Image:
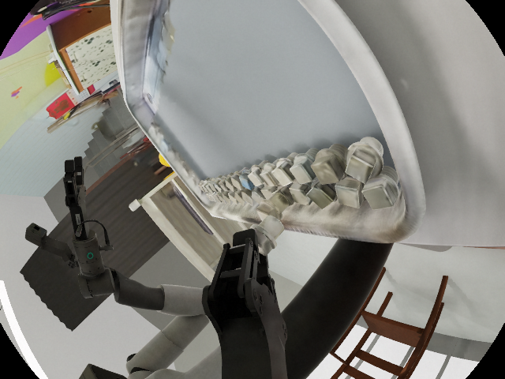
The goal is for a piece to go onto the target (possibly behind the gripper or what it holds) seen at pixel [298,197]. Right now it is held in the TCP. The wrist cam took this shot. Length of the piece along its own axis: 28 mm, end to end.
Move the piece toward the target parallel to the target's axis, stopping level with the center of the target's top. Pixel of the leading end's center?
[297, 199]
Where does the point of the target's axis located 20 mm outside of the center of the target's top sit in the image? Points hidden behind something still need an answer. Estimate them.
[285, 212]
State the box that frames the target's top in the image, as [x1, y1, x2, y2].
[288, 188, 308, 206]
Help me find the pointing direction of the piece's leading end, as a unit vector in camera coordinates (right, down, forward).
[0.66, -0.63, 0.41]
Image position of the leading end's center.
[275, 222]
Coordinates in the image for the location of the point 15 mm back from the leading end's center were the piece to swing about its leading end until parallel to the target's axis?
[264, 234]
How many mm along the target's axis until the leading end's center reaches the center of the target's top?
31.9 mm
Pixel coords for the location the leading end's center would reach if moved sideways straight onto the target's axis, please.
[276, 221]
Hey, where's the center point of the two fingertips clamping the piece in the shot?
[250, 240]
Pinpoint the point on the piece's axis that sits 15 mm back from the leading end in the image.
[265, 234]
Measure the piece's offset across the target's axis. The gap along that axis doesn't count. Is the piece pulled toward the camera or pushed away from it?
pushed
